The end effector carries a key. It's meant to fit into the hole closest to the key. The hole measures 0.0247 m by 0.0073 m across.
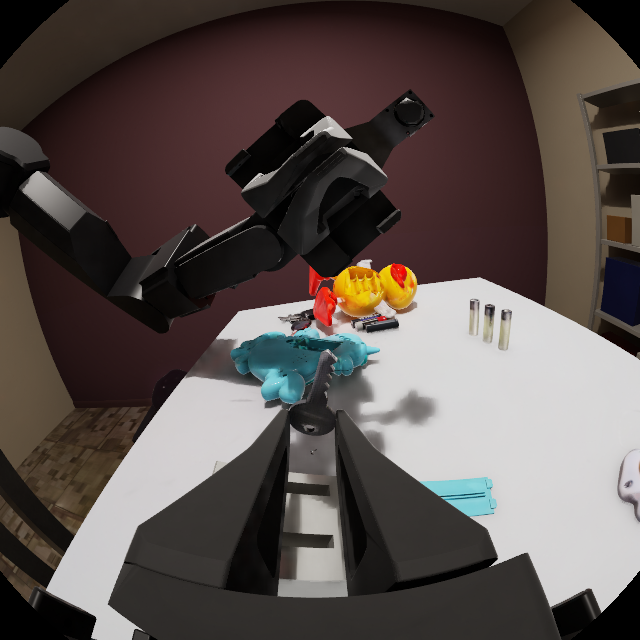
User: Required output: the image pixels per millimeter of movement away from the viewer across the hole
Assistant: 1.5
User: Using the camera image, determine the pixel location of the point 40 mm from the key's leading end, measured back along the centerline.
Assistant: [327, 356]
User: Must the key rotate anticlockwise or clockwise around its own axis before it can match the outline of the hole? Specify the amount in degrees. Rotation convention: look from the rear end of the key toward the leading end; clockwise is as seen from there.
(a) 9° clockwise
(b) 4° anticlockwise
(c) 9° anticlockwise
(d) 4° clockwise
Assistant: c
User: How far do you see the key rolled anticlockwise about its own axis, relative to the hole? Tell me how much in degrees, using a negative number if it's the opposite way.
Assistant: -9
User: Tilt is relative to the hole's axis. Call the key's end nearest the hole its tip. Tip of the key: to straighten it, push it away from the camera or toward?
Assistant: Toward
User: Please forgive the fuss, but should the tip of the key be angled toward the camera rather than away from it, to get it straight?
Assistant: Yes
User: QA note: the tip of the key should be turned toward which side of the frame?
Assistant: Right
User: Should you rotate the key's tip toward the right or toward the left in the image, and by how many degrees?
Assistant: Toward the right, 2°
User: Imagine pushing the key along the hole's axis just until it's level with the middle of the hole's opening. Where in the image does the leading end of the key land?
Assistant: [296, 485]
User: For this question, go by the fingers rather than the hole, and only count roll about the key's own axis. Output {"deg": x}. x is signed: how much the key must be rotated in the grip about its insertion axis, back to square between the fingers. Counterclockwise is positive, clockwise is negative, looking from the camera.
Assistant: {"deg": 9}
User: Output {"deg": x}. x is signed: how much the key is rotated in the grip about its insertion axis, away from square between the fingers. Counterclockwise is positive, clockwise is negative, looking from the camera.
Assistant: {"deg": -9}
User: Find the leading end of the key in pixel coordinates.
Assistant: [307, 433]
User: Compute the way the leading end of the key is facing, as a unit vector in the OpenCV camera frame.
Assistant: [-0.19, 0.87, 0.45]
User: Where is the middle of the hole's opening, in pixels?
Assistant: [305, 488]
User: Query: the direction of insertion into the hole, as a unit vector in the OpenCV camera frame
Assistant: [-0.18, 0.92, 0.35]
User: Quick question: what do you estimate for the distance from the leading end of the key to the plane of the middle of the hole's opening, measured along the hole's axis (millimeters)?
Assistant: 40.0 mm
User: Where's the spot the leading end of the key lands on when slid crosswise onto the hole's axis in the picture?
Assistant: [319, 436]
